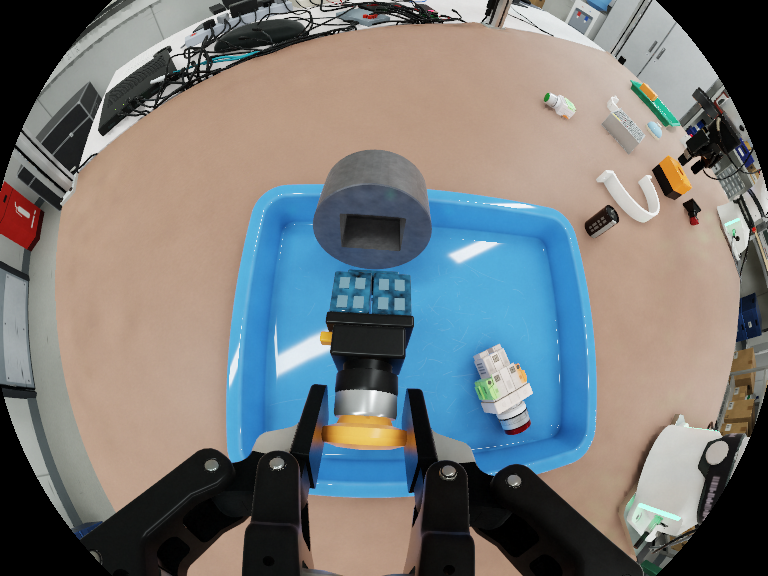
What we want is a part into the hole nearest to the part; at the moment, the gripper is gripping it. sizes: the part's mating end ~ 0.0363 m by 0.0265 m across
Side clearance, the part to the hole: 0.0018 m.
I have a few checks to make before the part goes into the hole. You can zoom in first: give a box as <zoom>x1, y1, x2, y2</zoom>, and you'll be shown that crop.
<zoom>230, 180, 600, 550</zoom>
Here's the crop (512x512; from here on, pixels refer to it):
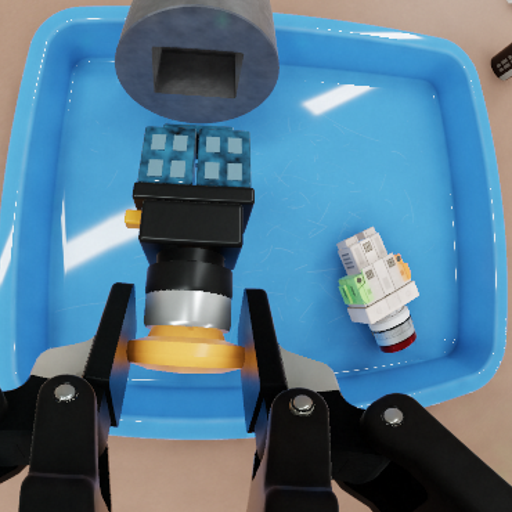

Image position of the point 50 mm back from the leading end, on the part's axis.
x=189, y=274

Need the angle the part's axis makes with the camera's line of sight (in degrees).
55°

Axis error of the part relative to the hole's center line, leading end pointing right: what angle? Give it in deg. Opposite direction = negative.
0

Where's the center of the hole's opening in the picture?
x=196, y=73

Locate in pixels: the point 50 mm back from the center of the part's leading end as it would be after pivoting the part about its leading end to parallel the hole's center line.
x=189, y=273

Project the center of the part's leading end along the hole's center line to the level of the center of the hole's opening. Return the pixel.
x=203, y=56

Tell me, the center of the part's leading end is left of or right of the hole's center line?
right

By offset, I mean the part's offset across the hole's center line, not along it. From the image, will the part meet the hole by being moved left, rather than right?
Yes

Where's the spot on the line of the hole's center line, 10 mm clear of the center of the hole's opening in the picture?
x=194, y=89

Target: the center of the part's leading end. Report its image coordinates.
x=198, y=137

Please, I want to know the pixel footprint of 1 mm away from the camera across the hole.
1.5

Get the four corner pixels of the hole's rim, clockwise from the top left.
x=151, y=46, x=244, y=52, x=235, y=98, x=154, y=92

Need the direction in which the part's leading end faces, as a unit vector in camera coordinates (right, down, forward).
[0.03, -0.84, 0.55]

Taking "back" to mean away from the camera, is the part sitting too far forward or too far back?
too far forward

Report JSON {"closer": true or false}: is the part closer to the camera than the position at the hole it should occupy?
{"closer": true}
